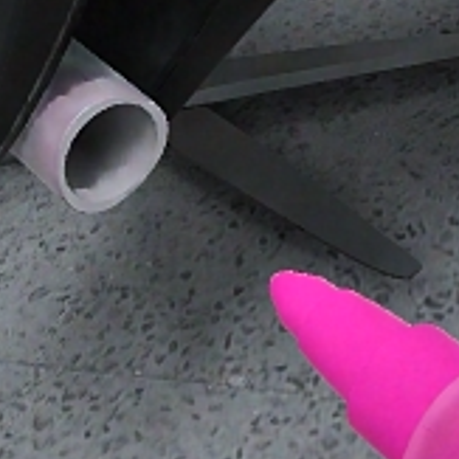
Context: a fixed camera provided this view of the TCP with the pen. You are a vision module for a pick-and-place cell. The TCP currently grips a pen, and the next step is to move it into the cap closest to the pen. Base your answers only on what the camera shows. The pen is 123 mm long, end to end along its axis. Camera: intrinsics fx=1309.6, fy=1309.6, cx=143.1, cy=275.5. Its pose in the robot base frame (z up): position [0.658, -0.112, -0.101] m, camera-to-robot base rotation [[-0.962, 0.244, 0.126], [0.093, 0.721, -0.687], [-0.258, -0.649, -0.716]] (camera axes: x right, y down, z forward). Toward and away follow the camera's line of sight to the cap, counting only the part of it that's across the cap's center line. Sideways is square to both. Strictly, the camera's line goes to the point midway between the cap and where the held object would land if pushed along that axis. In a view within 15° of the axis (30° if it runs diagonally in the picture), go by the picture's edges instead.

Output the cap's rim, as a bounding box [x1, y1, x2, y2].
[64, 103, 157, 201]

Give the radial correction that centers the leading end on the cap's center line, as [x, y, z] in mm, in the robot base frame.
[0.0, -0.1, -3.2]

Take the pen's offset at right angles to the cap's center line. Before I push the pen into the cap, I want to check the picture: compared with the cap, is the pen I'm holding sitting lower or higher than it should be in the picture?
higher

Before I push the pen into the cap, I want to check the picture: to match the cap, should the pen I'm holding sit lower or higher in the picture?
lower

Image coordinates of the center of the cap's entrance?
(111,153)

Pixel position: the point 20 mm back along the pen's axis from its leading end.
(420,398)

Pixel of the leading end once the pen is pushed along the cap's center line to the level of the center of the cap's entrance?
(103,133)

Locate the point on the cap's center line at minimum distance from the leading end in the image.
(281,299)

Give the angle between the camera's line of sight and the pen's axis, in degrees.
53.5°

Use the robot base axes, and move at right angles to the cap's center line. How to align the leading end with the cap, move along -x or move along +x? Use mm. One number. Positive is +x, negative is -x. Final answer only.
0.0

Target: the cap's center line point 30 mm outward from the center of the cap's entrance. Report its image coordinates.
(280,299)

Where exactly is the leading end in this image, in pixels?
(275,278)

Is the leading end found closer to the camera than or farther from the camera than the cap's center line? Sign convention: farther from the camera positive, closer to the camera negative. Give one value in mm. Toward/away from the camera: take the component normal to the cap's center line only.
-3.0

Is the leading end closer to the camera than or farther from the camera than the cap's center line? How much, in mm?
closer, 3.0 mm

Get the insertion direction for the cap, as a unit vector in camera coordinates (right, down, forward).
[-0.57, -0.53, 0.63]

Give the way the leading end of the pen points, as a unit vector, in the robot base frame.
[0.49, -0.87, 0.01]

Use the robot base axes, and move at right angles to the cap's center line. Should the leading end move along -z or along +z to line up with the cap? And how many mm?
-z, 3.2 mm

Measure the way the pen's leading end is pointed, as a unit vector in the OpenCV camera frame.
[-0.56, -0.51, 0.66]

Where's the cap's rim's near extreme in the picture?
(80,127)

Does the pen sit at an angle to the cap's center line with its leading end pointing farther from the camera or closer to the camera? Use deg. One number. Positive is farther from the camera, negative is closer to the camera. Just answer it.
1.9

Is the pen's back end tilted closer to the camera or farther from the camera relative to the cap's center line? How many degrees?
closer, 1.9°

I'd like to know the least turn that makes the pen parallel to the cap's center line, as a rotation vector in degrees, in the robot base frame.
[-2, -1, 0]

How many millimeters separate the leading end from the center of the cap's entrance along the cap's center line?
30.0 mm
